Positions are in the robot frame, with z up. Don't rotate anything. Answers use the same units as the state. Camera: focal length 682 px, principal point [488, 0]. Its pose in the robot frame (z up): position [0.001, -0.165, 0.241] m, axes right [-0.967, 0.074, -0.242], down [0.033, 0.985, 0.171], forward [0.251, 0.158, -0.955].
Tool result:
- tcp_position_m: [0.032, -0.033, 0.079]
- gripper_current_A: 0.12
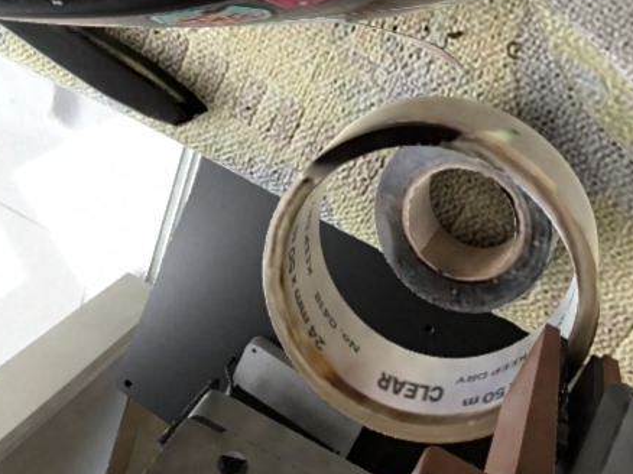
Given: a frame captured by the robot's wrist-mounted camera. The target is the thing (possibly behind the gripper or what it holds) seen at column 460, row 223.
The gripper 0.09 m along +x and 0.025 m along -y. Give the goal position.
[0.122, -0.058, 0.079]
